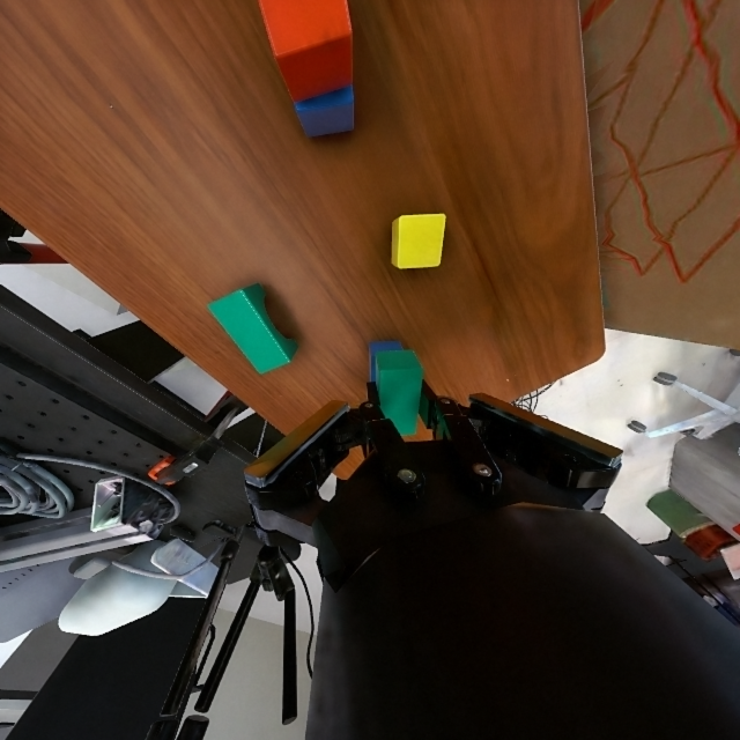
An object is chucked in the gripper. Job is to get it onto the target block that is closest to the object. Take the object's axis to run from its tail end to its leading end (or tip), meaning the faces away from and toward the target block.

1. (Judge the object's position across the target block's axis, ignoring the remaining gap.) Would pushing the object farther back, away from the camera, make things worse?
No
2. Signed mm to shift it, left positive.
5 mm
